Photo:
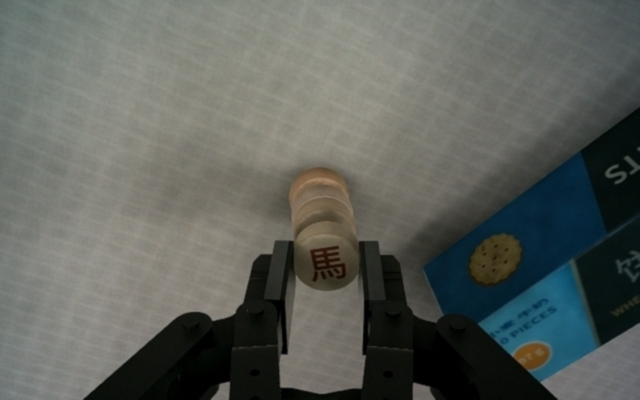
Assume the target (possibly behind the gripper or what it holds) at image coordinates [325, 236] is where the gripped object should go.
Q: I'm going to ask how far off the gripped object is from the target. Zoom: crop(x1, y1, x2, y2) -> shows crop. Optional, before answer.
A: crop(260, 150, 400, 290)
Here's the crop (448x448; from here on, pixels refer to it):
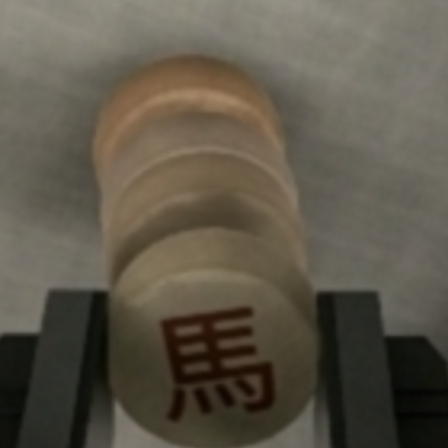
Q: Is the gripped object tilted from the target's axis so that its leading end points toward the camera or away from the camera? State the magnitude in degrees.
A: Away, 4°
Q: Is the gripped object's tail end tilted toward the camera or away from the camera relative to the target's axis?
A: Toward
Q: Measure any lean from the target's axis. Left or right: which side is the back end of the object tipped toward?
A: Left
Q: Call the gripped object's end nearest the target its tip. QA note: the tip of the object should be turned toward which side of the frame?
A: Left
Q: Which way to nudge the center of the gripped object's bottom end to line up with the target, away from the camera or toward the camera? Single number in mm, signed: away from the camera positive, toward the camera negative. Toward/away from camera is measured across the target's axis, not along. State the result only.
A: 2.4
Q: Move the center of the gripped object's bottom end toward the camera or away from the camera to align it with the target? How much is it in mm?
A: Away, 2.4 mm
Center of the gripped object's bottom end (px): (214, 315)
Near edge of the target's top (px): (196, 193)
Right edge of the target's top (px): (308, 263)
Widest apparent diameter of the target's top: 199 px
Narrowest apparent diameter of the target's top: 163 px
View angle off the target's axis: 35°
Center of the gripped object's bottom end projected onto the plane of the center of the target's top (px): (206, 262)
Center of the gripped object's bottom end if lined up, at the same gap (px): (216, 331)
